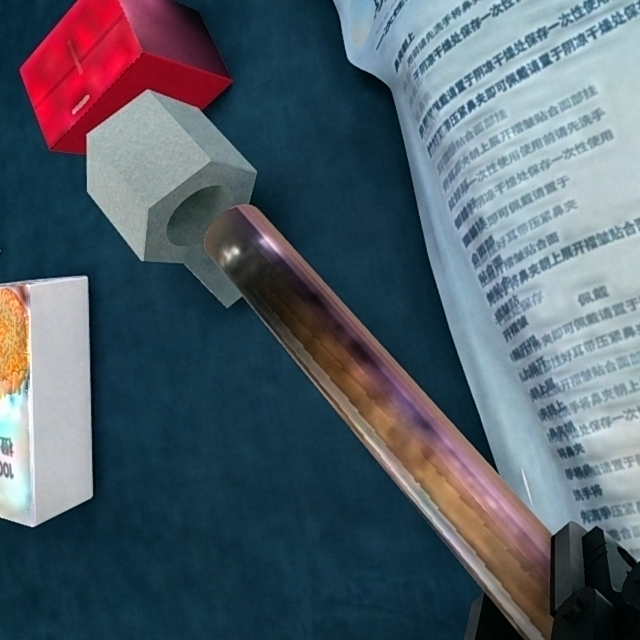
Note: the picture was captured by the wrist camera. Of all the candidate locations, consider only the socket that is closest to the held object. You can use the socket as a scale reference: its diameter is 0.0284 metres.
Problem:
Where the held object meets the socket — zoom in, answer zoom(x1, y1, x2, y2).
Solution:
zoom(100, 120, 460, 480)
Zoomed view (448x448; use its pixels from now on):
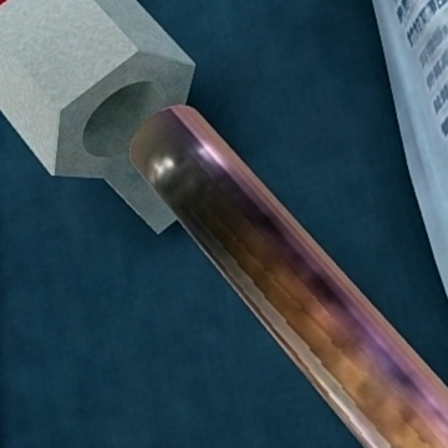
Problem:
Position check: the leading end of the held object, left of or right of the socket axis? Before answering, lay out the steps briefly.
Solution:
Leading end at (163, 135), socket at (125, 120)
Gap along the axis ≈ 10.8 mm
Pushed straight in, it lands at (141, 111)
Its miss has a component of 18.2 px right
Scale that way ≈ 3.45 px/mm
Offset = 18.2 / 3.45 = 5.3 mm
=> right
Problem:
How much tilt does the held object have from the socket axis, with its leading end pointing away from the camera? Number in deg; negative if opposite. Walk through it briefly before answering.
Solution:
Leading end at (163, 135)
50 mm back along its center line: (267, 257)
If it were straight, that would be at (271, 260)
The difference has a component of 4.4 px toward the camera
At about 1.24 px/mm, that's 4.4 / 1.24 = 3.5 mm
Its tail end leans asin(3.5 / 50) = 4° that way, so its leading end points away from the camera
=> 4
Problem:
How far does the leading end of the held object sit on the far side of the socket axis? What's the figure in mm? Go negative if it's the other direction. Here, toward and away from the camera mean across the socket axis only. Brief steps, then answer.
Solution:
Leading end at (163, 135), socket at (125, 120)
Gap along the axis ≈ 10.8 mm
Pushed straight in, it lands at (141, 111)
Its miss has a component of 3.5 px away from the camera
Scale that way ≈ 1.92 px/mm
Offset = 3.5 / 1.92 = 1.8 mm
=> 1.8
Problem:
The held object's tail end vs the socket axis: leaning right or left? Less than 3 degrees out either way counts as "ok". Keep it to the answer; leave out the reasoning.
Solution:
ok
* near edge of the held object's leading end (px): (146, 116)
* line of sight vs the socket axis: 57 degrees
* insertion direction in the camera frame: [-0.62, -0.71, 0.33]
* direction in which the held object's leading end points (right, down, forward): [-0.60, -0.69, 0.40]
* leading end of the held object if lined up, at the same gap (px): (146, 145)
